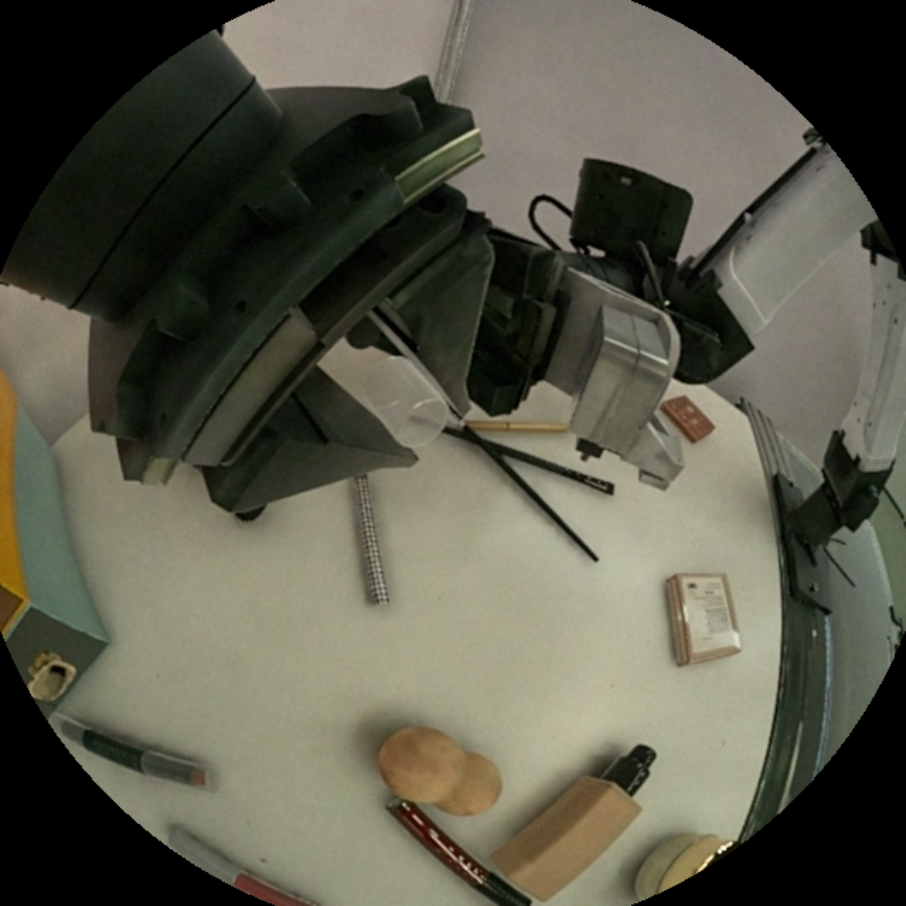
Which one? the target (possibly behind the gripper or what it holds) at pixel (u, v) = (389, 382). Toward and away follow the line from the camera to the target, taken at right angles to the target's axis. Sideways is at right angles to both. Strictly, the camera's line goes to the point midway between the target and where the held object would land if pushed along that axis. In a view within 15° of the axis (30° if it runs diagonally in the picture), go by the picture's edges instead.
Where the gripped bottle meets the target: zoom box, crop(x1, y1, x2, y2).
crop(320, 270, 470, 420)
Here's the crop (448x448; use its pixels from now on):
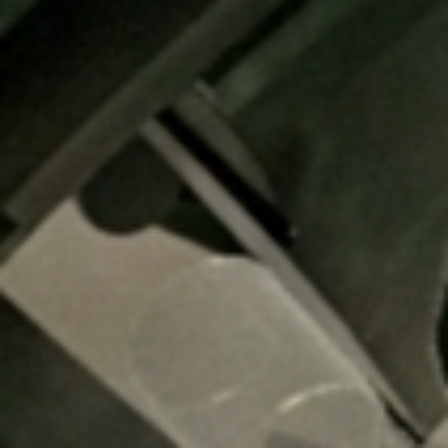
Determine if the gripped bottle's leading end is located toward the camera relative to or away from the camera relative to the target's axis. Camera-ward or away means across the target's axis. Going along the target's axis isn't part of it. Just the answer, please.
toward
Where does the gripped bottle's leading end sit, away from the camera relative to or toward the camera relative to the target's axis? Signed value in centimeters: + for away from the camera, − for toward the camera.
-0.70
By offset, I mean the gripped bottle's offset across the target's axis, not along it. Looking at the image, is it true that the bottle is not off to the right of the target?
No
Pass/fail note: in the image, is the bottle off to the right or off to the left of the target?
Off to the right
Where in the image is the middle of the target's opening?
(207, 335)
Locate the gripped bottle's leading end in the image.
(133, 190)
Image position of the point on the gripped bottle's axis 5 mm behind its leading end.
(120, 175)
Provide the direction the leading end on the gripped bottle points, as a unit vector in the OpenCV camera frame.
[0.57, 0.66, -0.49]
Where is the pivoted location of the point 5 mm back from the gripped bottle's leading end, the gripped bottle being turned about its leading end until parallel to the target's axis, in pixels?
(121, 176)
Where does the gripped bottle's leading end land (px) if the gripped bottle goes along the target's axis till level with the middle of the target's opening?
(212, 276)
